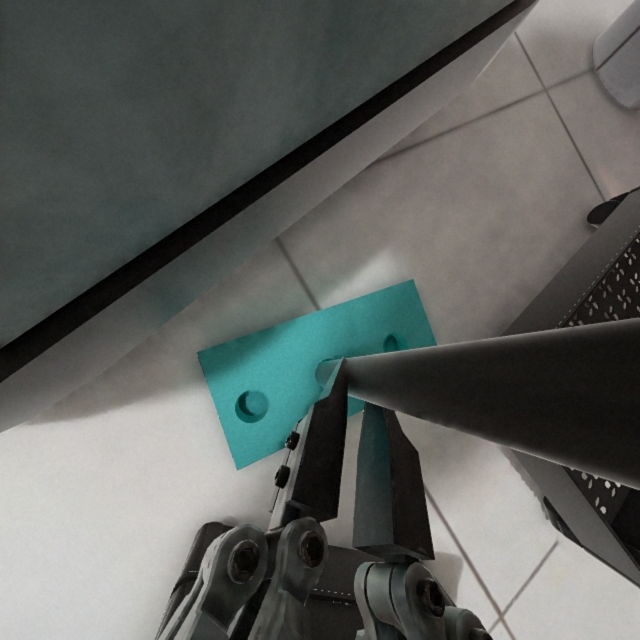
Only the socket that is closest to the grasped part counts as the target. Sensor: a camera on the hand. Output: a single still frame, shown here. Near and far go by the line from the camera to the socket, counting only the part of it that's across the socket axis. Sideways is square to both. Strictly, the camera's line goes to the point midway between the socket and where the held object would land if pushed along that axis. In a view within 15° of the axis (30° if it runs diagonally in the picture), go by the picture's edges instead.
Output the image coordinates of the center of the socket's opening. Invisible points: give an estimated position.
[329, 373]
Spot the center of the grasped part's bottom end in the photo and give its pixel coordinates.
[327, 374]
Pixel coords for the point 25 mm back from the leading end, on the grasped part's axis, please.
[338, 375]
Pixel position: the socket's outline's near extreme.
[317, 366]
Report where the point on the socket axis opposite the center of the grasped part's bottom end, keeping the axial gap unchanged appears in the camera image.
[331, 374]
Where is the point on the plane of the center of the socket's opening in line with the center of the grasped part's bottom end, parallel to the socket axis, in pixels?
[325, 373]
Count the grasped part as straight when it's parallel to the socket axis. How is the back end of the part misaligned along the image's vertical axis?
Tilted up
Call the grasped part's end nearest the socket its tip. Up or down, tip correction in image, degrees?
Up 7°
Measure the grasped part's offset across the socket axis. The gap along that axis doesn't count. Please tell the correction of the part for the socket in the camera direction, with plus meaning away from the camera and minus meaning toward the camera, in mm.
+2.9 mm
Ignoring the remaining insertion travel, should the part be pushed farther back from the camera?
Yes.
